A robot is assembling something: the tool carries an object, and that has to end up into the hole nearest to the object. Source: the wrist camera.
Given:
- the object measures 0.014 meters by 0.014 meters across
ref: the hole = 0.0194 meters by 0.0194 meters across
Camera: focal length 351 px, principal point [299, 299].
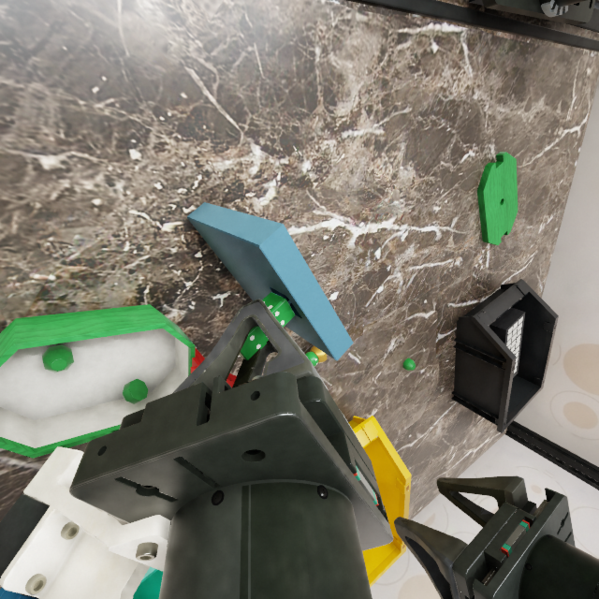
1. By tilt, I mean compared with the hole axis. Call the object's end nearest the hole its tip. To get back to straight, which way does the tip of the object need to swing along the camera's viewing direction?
Toward the camera

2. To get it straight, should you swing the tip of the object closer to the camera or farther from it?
closer

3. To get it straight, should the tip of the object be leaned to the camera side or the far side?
Lean it 6° to the camera side.
